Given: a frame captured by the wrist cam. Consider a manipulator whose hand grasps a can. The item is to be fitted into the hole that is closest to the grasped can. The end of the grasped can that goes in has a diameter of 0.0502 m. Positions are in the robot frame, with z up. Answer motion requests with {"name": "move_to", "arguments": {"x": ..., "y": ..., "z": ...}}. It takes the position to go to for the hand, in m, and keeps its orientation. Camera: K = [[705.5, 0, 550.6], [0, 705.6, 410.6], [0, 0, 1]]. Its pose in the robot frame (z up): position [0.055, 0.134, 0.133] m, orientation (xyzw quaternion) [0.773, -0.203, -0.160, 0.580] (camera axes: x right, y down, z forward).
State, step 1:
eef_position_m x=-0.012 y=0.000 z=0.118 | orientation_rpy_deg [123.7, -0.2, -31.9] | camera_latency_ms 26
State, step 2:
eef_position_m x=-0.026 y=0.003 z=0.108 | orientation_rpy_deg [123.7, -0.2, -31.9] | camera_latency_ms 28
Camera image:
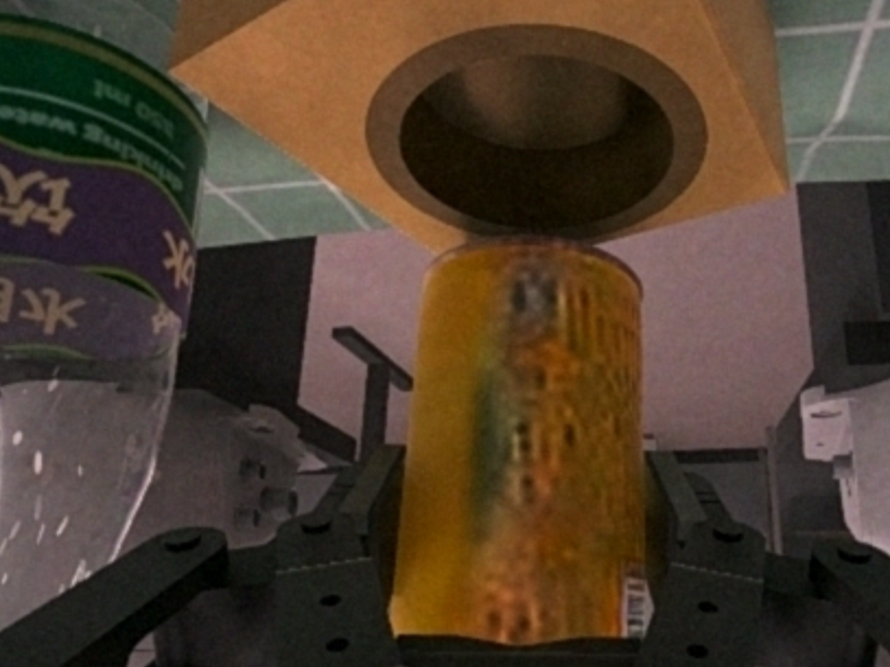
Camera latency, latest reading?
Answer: 28 ms
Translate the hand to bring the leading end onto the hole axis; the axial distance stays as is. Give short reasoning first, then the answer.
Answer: Now at x=-0.026 y=0.003 z=0.108
Move by x=0.015 y=0.023 z=0.000
x: -0.026 + 0.015 = -0.011
y: 0.003 + 0.023 = 0.026
z: 0.108 + 0.000 = 0.108
Answer: {"name": "move_to", "arguments": {"x": -0.011, "y": 0.026, "z": 0.108}}
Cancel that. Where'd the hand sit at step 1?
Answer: x=-0.012 y=0.000 z=0.118
